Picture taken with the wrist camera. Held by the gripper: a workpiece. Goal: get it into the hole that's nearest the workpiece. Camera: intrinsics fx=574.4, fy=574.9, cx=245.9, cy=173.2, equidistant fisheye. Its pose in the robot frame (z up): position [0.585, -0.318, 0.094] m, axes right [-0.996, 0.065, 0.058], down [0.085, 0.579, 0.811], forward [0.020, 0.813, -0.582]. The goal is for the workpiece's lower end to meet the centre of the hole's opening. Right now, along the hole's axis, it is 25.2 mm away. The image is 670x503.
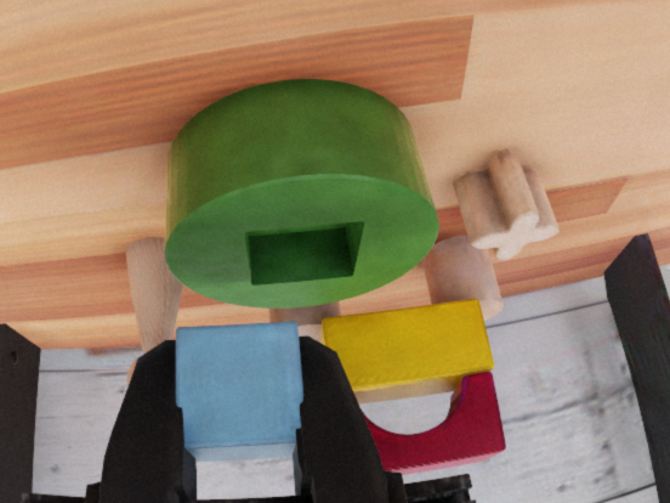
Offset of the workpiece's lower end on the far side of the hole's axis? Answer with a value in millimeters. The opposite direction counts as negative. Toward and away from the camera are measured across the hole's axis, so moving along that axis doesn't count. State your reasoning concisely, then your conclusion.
Leading end at (239, 343), hole at (303, 256)
Gap along the axis ≈ 25.2 mm
Pushed straight in, it lands at (234, 257)
Its miss has a component of 5.0 px nearer to the camera
Scale that way ≈ 1.63 px/mm
Offset = 5.0 / 1.63 = 3.1 mm
Final answer: -3.1
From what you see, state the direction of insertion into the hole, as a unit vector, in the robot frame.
[0.00, 0.00, -1.00]
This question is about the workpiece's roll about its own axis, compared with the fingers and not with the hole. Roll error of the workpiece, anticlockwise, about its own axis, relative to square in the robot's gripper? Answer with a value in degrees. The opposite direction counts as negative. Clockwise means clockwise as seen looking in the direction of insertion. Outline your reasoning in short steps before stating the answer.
Across its leading end, its midline runs from (183, 345) to (294, 340)
Square in the fingers, that would run from (183, 345) to (294, 340)
So it's rolled about 0°
Final answer: 0
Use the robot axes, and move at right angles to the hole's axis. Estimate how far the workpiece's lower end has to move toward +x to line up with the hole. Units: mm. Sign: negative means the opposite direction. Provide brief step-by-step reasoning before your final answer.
Move to the right ≈ 19.3 mm, along [-1.00, -0.01, 0.00]
Move further from the camera ≈ 3.1 mm, along [-0.01, 1.00, 0.00]
x: 19.3 × -1.0 + 3.1 × -0.01 = -19.3 mm
Final answer: -19.3
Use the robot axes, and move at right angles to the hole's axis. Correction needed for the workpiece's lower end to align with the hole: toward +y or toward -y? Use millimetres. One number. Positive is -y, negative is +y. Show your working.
Move to the right ≈ 19.3 mm, along [-1.00, -0.01, 0.00]
Move further from the camera ≈ 3.1 mm, along [-0.01, 1.00, 0.00]
y: 19.3 × -0.01 + 3.1 × 1.0 = 2.9 mm
Final answer: -2.9
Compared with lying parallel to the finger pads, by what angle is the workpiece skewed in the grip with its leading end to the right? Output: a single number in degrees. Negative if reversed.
0
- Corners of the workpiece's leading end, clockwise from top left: (175, 325), (297, 319), (292, 357), (191, 362)
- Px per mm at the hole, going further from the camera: 1.6
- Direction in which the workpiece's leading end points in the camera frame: [-0.04, -0.81, 0.58]
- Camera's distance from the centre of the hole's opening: 16.2 cm
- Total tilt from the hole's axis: 1 degree
